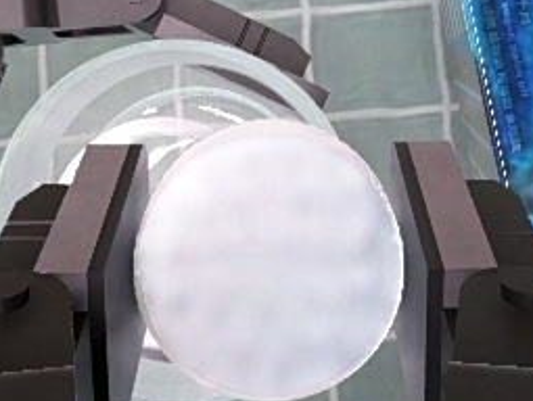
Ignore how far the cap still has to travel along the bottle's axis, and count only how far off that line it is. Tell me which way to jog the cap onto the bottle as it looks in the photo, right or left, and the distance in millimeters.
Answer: Left, 14 millimeters

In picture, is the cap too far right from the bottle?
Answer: Yes

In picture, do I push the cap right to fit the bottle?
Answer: No

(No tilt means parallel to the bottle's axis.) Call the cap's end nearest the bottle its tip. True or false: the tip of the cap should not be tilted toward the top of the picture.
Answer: True

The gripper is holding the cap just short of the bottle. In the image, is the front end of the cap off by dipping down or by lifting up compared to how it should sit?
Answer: up

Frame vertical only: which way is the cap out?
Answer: Toward the bottom
